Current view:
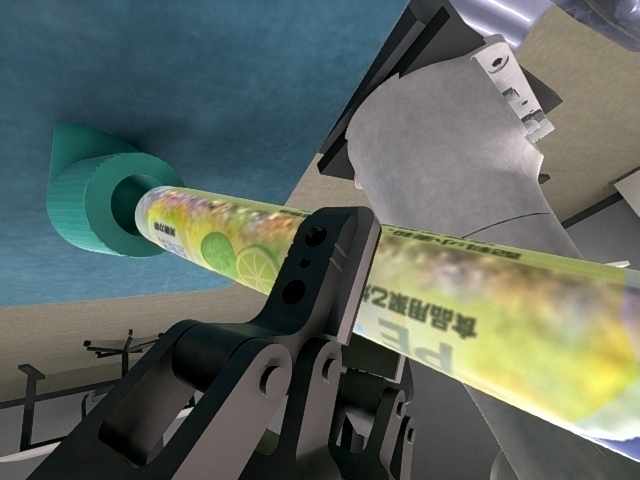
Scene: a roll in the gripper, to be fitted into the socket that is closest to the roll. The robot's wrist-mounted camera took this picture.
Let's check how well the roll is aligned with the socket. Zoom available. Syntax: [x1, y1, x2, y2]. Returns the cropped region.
[0, 50, 360, 410]
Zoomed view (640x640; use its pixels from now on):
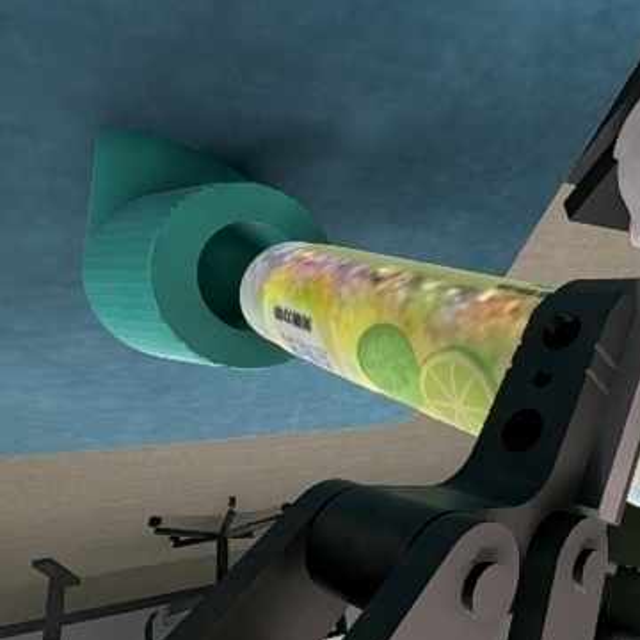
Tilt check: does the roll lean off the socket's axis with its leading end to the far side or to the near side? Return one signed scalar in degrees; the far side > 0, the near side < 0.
+6
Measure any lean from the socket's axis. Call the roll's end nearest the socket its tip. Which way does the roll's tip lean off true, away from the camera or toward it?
Away
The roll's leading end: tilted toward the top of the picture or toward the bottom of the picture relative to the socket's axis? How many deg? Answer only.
up, 7°
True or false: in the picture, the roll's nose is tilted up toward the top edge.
True
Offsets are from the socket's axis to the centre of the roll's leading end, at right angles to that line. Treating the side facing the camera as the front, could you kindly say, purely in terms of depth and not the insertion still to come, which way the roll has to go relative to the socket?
Toward the front
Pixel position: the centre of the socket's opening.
(256, 277)
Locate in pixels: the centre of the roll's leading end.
(292, 293)
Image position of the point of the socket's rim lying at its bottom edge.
(258, 332)
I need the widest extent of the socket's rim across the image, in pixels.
114 px
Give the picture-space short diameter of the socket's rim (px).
107 px
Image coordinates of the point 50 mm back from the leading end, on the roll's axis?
(371, 317)
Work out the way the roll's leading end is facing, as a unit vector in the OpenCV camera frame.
[-0.76, -0.19, 0.63]
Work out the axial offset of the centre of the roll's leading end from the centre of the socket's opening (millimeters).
13.0 mm
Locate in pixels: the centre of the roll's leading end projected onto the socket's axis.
(276, 277)
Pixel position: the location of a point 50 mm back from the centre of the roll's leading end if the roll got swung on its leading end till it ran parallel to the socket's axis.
(387, 295)
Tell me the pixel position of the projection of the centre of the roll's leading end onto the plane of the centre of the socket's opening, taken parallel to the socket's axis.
(272, 292)
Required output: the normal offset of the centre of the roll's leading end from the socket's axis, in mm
7.7 mm
